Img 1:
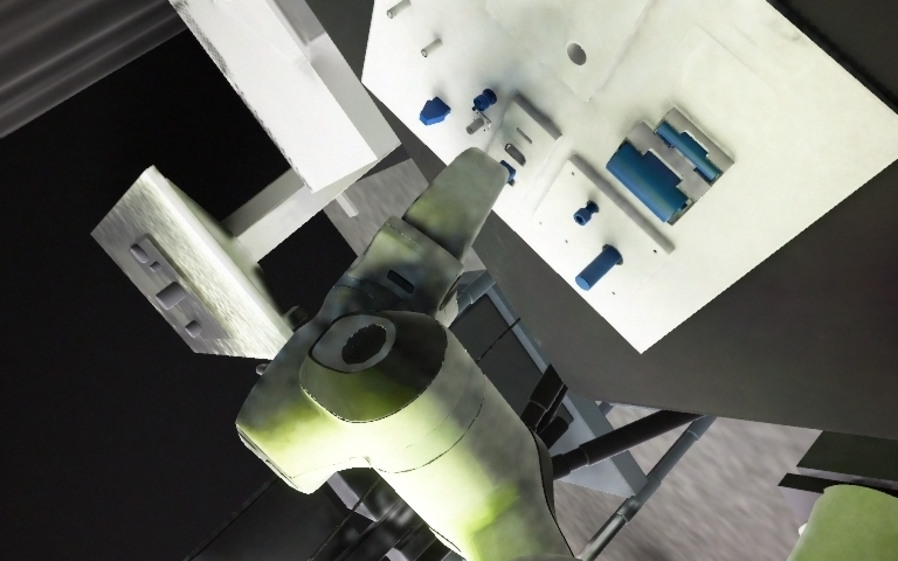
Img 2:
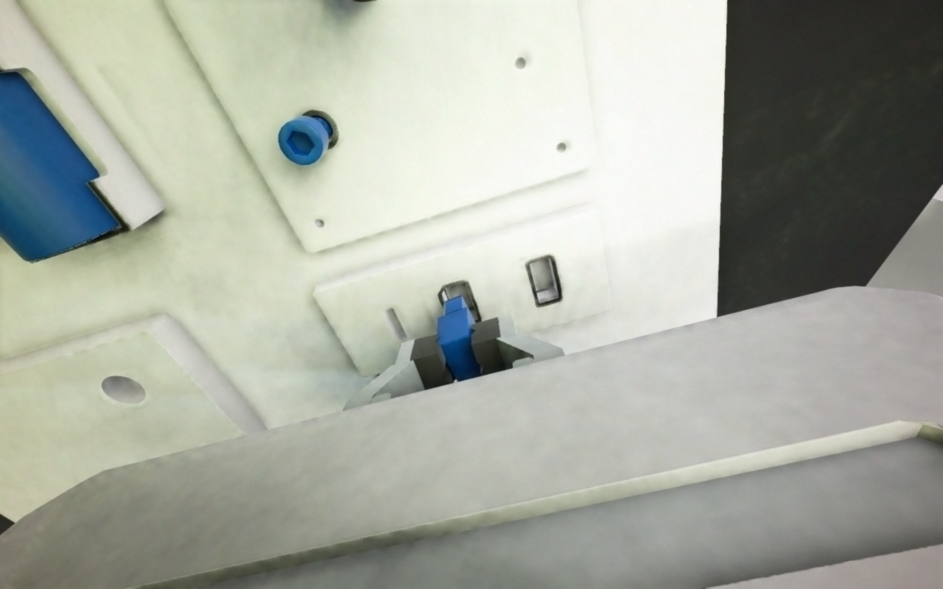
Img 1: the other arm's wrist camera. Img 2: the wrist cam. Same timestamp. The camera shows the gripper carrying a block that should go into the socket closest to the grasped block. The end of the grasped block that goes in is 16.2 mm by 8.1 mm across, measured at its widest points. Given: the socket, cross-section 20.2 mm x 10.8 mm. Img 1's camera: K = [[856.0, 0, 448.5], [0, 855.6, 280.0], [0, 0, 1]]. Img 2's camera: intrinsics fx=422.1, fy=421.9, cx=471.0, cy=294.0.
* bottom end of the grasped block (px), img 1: (508, 167)
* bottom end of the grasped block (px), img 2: (460, 314)
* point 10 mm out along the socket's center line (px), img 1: (507, 160)
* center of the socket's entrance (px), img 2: (459, 305)
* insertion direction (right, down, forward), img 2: [-0.06, -0.54, 0.84]
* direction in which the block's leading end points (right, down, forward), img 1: [0.68, -0.61, 0.41]
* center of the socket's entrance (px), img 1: (515, 154)
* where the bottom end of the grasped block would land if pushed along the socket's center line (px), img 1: (519, 158)

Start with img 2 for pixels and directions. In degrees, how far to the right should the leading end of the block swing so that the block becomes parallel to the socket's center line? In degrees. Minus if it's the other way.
-1

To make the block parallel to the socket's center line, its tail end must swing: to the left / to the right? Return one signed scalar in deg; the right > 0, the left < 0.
1

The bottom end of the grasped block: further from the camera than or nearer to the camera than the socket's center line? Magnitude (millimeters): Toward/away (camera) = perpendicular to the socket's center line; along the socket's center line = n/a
nearer, 5 mm

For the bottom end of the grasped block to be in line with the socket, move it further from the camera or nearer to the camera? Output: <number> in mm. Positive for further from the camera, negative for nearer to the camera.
5

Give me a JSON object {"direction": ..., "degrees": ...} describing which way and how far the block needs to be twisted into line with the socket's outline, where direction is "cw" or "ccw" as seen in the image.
{"direction": "cw", "degrees": 6}

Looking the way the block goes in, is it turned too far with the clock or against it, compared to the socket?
Against it
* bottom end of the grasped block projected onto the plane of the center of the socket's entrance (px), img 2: (458, 295)
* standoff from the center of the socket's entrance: 13 mm
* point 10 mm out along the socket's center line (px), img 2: (460, 319)
